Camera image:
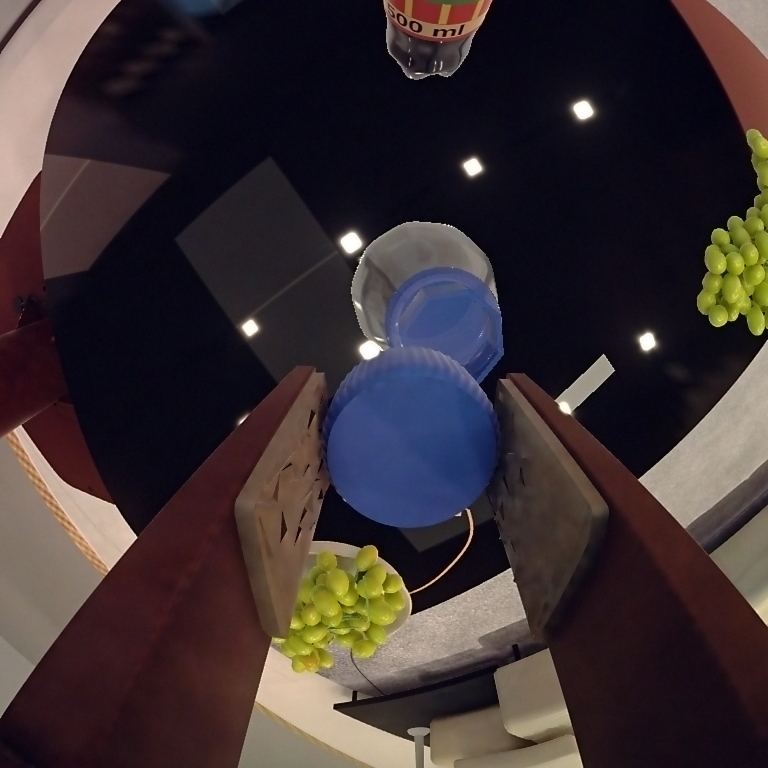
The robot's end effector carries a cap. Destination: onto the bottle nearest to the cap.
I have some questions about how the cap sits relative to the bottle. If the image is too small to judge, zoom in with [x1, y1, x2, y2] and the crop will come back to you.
[250, 190, 600, 540]
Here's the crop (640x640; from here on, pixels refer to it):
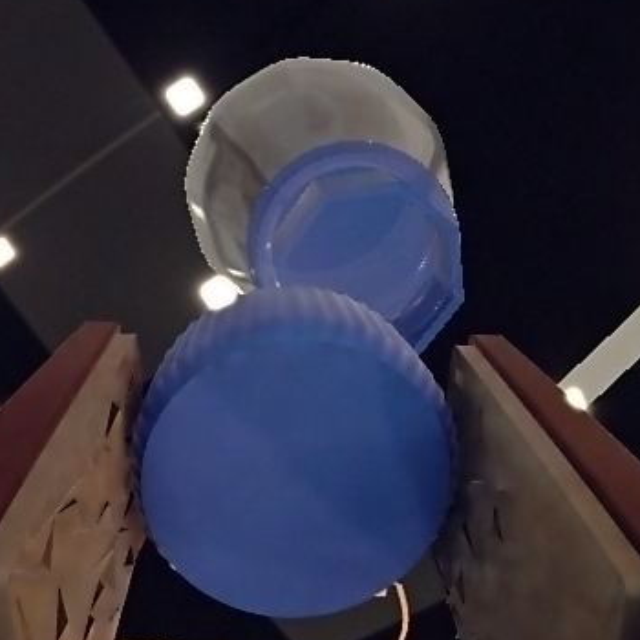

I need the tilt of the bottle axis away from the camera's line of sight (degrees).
18

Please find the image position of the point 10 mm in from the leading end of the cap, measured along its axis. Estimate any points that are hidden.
(294, 463)

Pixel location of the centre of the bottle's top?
(372, 277)

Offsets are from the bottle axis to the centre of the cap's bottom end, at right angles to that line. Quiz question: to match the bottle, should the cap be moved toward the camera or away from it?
Toward it

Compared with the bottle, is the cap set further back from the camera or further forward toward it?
Further back

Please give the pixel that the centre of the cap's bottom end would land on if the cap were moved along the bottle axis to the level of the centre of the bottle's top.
(284, 364)

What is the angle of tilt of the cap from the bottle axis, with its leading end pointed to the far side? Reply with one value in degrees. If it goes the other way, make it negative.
5

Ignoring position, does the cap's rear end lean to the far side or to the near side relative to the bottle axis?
Near side

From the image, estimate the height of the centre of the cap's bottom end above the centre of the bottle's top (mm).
17.0

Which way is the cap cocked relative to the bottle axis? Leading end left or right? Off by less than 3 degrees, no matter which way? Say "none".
none

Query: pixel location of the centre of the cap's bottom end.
(289, 424)

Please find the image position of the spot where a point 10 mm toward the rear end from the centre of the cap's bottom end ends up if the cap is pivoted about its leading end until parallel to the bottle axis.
(293, 472)

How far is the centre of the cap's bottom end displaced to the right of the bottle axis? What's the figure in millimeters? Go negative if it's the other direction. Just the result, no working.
-13.8

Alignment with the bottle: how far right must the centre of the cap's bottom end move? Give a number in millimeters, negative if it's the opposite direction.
13.8
